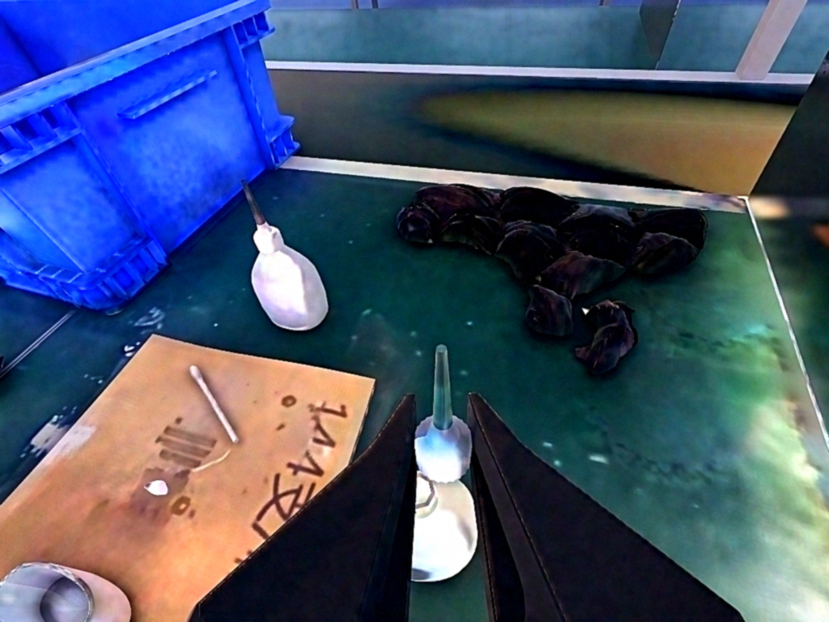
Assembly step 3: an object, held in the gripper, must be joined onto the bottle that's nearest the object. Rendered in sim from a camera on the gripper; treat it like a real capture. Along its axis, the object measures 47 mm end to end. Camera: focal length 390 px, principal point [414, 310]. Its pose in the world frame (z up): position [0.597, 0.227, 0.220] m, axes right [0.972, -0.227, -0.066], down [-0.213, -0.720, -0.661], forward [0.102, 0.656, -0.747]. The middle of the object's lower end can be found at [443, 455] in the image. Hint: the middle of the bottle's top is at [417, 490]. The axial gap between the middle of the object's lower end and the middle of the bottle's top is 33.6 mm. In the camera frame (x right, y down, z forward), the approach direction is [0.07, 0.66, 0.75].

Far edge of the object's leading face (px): [439, 430]
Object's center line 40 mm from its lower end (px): [441, 368]
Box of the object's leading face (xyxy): [415, 430, 471, 483]
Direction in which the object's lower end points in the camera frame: [0.06, 0.73, 0.68]
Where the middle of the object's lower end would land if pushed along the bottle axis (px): [444, 492]

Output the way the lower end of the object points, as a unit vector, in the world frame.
[-0.03, -0.09, -1.00]

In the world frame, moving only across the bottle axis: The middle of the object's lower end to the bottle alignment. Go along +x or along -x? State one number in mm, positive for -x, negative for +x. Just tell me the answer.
9.0

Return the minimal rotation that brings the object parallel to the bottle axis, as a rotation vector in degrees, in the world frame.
[5, -2, 0]

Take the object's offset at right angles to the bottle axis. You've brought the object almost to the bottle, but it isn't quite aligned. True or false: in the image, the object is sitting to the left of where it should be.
False

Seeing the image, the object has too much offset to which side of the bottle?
The right

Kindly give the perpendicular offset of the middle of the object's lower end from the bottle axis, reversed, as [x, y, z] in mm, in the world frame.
[-9.0, 2.8, 0.0]

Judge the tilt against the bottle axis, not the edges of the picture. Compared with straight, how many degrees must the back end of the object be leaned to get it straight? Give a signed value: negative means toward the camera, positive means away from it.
-6°

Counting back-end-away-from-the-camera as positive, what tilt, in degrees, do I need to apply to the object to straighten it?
-6 degrees

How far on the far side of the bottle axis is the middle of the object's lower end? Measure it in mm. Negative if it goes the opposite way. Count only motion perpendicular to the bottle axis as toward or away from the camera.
-1.5

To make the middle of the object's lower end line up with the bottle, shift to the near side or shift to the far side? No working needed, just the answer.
Far side
